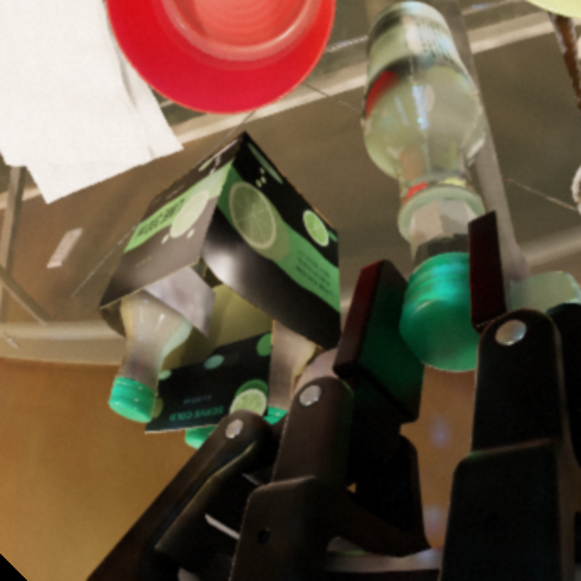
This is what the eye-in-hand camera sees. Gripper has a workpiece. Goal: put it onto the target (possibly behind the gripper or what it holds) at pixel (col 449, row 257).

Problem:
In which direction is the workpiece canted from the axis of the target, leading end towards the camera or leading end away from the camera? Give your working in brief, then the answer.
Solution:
If it were straight, the workpiece would be seen about 55° from end-on
It's seen about 36° from end-on
Its rear end leans 55 - 36 = 19° towards the camera, so its leading end points away from the camera
Answer: Away

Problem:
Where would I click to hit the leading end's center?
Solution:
(457, 293)

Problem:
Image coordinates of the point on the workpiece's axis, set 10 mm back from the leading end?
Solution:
(456, 318)

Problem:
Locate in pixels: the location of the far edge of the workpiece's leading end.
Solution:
(462, 330)

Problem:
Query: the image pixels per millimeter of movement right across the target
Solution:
3.7

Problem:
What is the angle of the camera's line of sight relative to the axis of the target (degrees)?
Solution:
50

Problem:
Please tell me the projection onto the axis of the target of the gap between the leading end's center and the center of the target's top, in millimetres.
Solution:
12.4

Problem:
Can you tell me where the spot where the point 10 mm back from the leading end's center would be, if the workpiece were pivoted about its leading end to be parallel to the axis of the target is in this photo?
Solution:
(464, 326)

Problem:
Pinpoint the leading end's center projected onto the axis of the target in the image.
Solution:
(457, 293)
